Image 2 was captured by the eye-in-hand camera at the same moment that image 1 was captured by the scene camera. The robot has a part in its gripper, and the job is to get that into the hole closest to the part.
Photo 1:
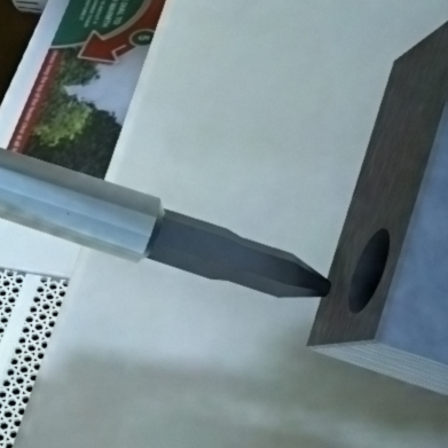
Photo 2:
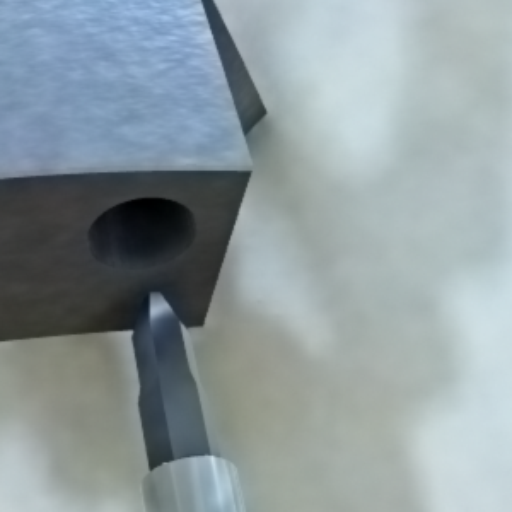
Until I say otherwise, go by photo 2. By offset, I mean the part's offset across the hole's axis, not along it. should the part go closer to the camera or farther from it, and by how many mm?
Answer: closer to the camera, 8.5 mm
